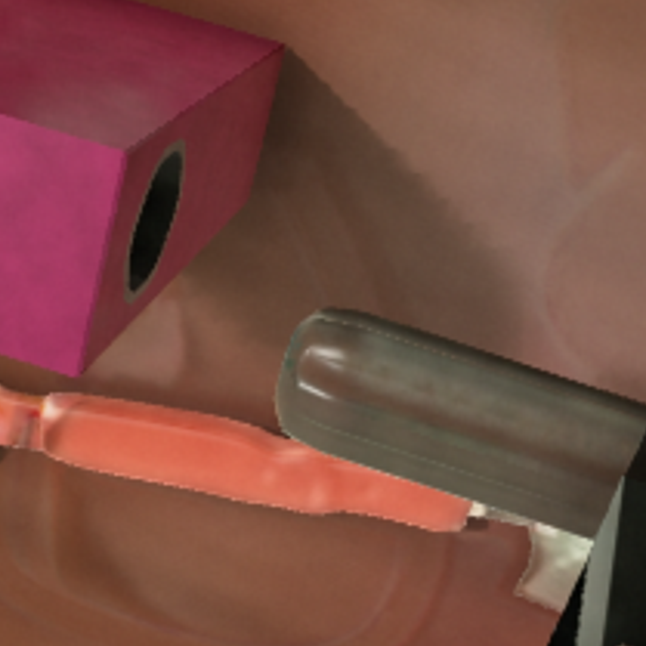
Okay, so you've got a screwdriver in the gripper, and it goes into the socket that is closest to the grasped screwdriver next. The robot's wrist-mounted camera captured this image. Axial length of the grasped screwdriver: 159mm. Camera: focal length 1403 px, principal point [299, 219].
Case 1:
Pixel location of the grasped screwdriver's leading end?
[286, 363]
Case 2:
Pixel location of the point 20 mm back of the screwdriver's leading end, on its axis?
[422, 407]
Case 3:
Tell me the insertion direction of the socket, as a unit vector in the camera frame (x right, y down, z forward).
[-0.95, -0.29, 0.12]
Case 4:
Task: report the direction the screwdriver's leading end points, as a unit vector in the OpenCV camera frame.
[-0.95, -0.29, 0.14]
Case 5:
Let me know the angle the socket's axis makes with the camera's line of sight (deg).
77
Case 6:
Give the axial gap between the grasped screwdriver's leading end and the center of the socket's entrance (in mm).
25
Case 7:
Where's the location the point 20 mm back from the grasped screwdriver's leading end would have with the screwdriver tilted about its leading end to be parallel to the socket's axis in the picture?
[423, 406]
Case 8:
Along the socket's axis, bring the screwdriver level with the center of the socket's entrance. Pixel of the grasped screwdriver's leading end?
[118, 309]
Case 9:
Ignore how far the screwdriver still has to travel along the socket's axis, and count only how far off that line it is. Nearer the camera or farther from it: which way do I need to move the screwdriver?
Farther from it.
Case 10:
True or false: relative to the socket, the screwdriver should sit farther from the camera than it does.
True
